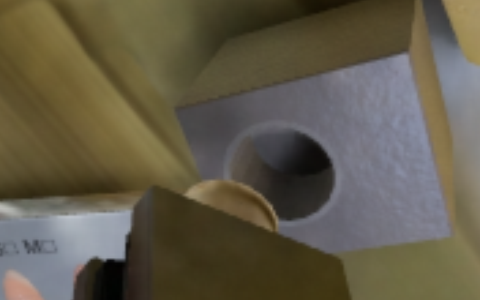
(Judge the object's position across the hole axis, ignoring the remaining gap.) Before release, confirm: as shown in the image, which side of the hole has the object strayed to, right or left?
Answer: Left

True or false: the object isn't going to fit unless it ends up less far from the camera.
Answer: False
